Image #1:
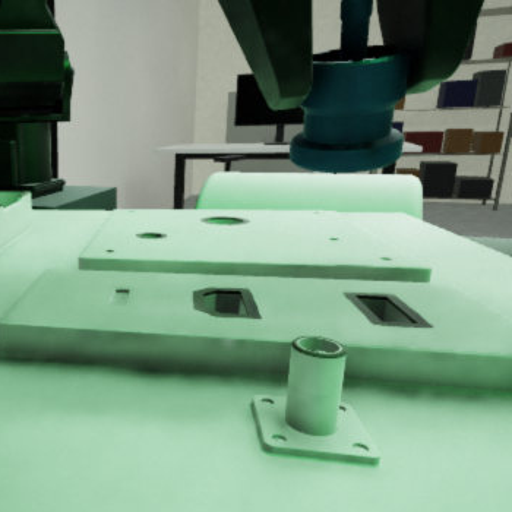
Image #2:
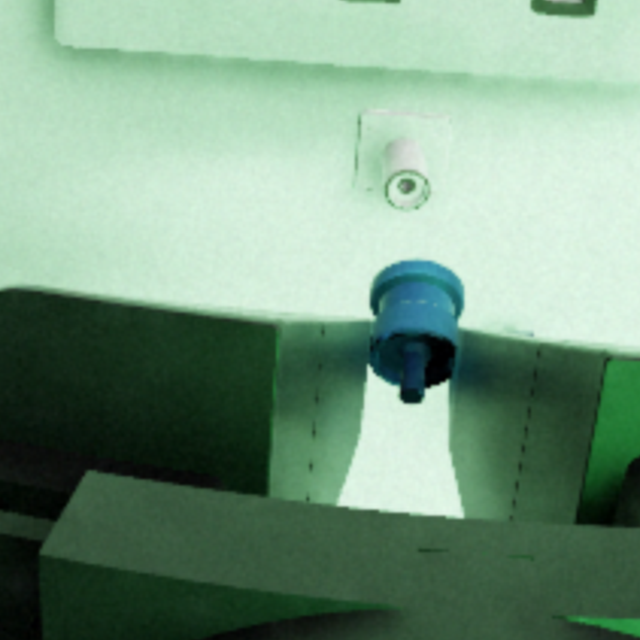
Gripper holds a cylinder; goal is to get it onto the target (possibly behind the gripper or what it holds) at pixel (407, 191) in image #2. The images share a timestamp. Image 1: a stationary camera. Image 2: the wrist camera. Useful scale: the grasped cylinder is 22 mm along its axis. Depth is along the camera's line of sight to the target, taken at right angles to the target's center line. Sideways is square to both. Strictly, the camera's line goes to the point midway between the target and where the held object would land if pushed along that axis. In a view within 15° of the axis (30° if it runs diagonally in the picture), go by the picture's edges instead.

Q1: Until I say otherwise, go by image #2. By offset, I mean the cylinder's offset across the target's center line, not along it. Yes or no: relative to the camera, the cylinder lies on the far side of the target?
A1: Yes
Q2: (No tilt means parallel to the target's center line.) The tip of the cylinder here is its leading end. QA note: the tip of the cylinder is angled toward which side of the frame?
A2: Right
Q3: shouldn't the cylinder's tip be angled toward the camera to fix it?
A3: no
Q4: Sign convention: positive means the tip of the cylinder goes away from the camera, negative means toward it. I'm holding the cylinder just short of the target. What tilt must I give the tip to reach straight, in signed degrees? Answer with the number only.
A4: 12
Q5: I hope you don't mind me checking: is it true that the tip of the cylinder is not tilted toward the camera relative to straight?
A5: No
